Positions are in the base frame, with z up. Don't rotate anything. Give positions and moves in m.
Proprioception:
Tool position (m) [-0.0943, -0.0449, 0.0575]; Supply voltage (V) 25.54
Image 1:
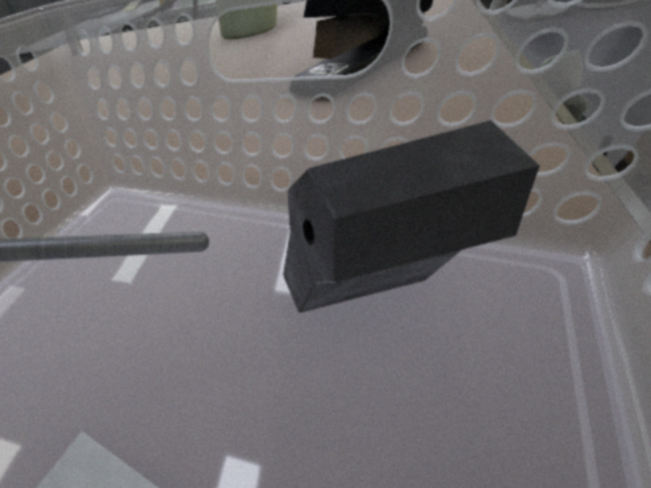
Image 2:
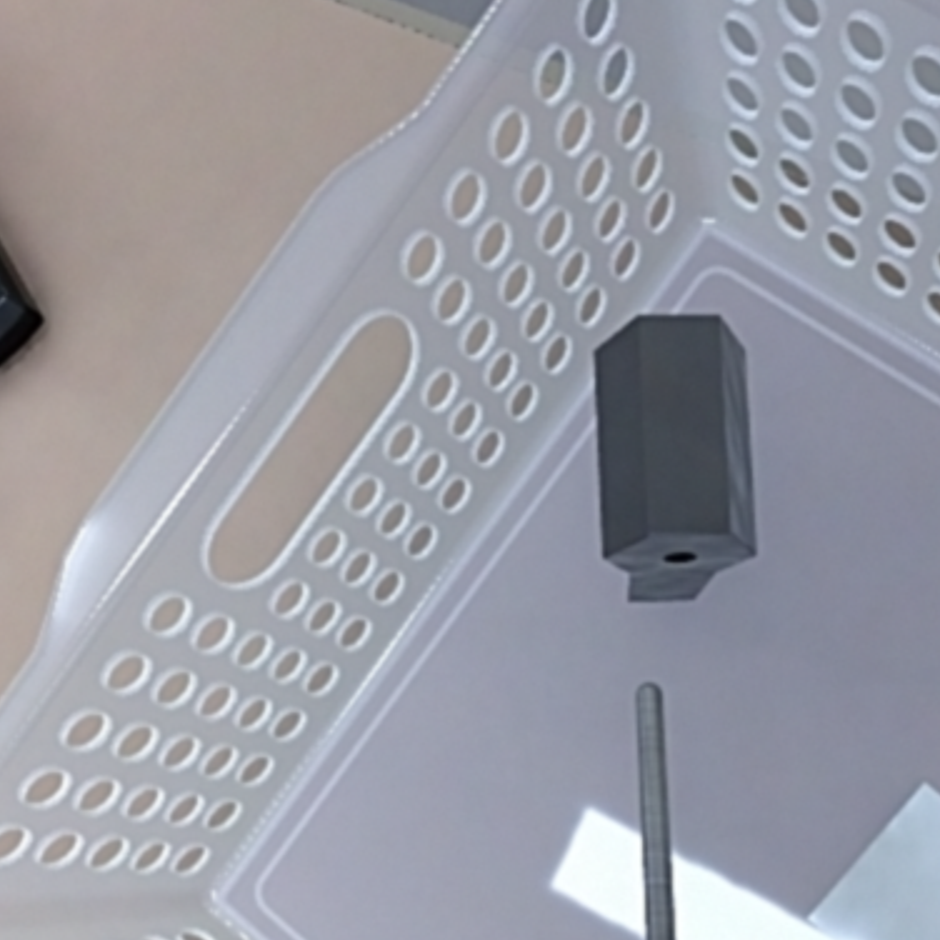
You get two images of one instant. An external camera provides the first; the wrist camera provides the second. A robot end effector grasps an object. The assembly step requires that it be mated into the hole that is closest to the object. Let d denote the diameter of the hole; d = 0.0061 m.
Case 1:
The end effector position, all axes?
[-0.0943, -0.0449, 0.0575]
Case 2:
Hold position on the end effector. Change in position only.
[0.0000, 0.0000, 0.0000]
